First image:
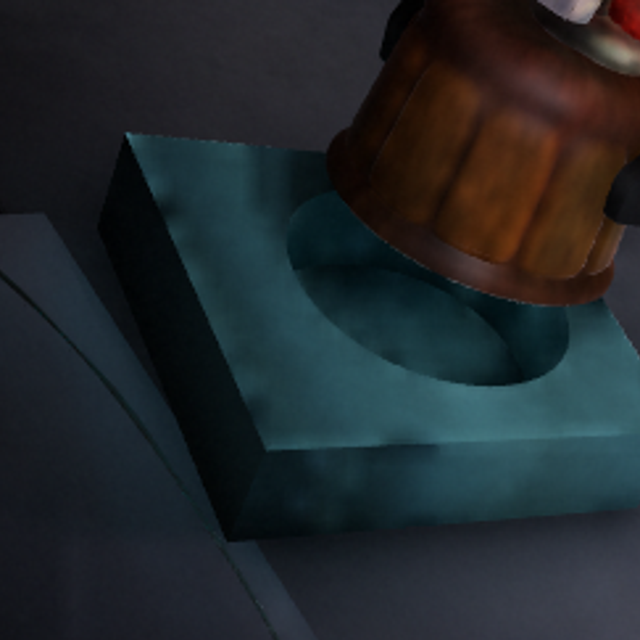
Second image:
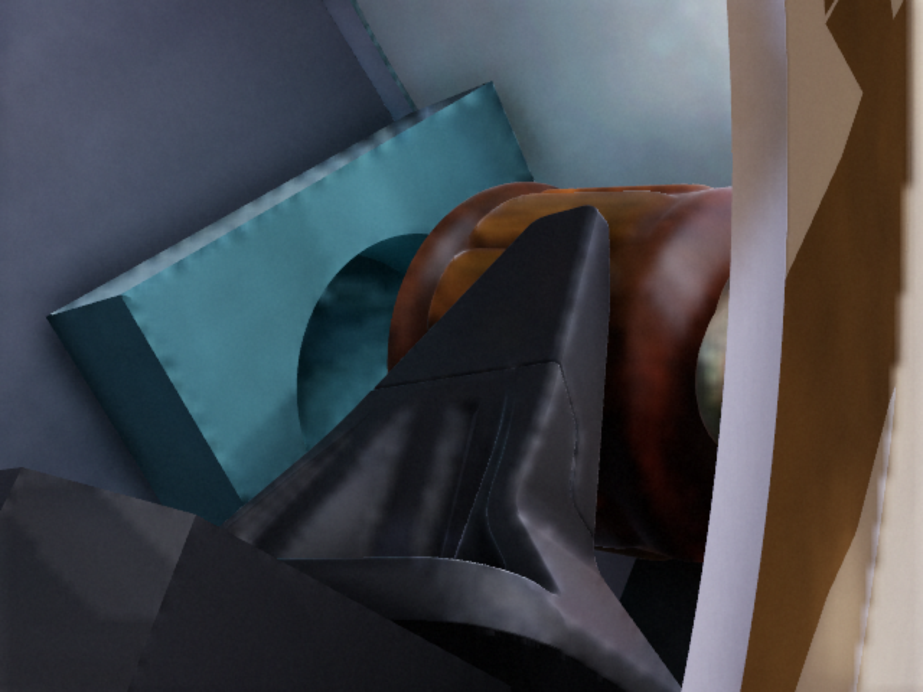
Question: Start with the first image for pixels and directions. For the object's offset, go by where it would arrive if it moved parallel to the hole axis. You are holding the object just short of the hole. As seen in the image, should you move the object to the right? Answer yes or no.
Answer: No

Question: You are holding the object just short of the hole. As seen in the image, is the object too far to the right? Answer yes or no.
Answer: Yes

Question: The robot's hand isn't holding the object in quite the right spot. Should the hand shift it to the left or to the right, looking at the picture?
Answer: It should shift it to the left.

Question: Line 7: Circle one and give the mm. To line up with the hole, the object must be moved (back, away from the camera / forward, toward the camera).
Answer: Back, away from the camera, 4.9 mm

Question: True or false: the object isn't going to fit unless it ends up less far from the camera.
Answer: False

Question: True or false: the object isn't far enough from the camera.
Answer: True

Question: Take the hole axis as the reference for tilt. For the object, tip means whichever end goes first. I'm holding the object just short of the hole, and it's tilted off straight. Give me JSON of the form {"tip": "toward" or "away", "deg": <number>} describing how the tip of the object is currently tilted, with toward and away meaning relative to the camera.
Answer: {"tip": "toward", "deg": 8}

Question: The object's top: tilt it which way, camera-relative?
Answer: Toward the camera.

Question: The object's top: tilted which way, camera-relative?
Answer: Away from the camera.
